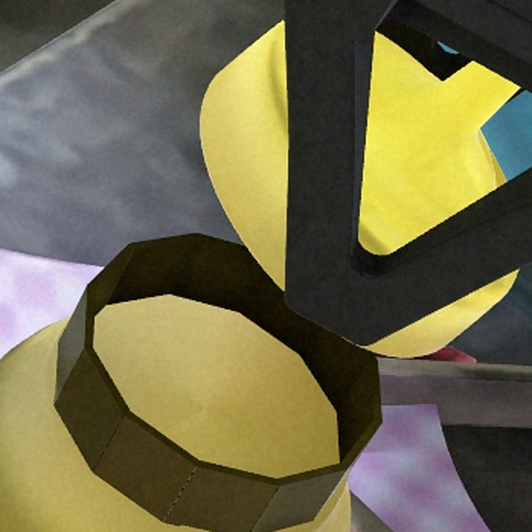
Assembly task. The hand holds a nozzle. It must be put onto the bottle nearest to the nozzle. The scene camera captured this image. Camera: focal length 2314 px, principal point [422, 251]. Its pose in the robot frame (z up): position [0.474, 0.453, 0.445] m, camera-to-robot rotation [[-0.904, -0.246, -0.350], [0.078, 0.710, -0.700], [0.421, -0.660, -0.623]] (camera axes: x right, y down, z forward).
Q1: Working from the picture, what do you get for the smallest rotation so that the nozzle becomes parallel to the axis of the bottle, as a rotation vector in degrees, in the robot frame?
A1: [2, 18, 0]
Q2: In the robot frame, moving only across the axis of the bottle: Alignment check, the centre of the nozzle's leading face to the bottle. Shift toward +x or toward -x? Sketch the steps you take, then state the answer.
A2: Move to the right ≈ -1.5 mm, along [-0.92, 0.40, 0.00]
Move away from the viewer ≈ -26.9 mm, along [-0.40, -0.92, 0.00]
x: -1.5 × -0.92 + -26.9 × -0.4 = 12.1 mm
Final answer: +x
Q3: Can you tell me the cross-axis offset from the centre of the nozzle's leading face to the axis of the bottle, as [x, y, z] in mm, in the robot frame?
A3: [12.0, 24.1, 0.0]
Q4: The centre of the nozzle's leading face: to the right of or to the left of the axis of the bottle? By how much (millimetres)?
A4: 1.5 mm right
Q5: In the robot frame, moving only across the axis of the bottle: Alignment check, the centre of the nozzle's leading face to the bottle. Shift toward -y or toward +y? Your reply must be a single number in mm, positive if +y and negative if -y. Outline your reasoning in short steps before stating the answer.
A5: Move to the right ≈ -1.5 mm, along [-0.92, 0.40, 0.00]
Move away from the viewer ≈ -26.9 mm, along [-0.40, -0.92, 0.00]
y: -1.5 × 0.4 + -26.9 × -0.92 = 24.1 mm
Final answer: 24.1
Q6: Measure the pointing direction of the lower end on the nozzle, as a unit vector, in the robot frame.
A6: [0.30, -0.04, -0.95]
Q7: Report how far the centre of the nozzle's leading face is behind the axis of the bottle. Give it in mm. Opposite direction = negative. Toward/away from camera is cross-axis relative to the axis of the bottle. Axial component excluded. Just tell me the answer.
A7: 26.9
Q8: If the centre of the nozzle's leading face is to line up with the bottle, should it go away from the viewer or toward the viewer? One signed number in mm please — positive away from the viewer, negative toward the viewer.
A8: -26.9
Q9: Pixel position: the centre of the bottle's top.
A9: [236, 354]
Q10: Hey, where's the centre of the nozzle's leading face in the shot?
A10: [332, 209]
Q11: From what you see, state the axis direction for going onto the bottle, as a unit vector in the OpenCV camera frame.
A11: [-0.42, 0.66, 0.62]
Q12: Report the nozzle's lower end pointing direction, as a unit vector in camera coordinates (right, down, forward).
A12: [-0.68, 0.53, 0.51]
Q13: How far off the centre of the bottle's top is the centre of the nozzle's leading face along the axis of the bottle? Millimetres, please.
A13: 12.9 mm
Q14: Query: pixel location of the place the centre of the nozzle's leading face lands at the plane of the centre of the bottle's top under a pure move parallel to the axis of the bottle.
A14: [301, 262]
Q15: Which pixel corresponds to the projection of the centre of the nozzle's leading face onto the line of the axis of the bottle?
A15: [267, 300]
